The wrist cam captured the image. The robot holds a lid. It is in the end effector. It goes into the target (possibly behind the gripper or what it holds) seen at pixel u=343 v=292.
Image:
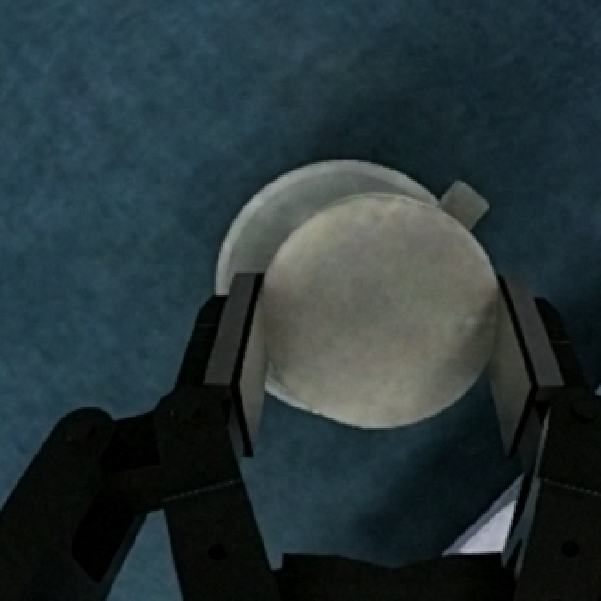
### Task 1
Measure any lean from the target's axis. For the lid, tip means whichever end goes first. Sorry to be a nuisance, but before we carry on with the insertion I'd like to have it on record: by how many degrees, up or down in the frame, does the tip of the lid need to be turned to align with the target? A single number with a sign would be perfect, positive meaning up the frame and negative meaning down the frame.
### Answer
-7°
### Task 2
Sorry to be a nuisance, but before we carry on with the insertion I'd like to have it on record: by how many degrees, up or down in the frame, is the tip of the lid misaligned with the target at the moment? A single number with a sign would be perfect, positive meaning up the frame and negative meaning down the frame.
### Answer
+7°
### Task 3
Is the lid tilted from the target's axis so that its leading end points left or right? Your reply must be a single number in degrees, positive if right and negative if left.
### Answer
-1
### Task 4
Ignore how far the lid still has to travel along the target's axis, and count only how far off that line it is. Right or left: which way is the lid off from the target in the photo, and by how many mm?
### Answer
Right, 9.1 mm
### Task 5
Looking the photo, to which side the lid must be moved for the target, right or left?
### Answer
Left
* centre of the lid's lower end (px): (377, 297)
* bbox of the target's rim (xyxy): [225, 172, 462, 406]
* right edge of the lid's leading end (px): (480, 298)
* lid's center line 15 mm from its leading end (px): (380, 314)
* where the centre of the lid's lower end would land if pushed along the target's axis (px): (375, 289)
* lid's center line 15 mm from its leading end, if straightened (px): (379, 307)
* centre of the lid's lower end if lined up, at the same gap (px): (341, 301)
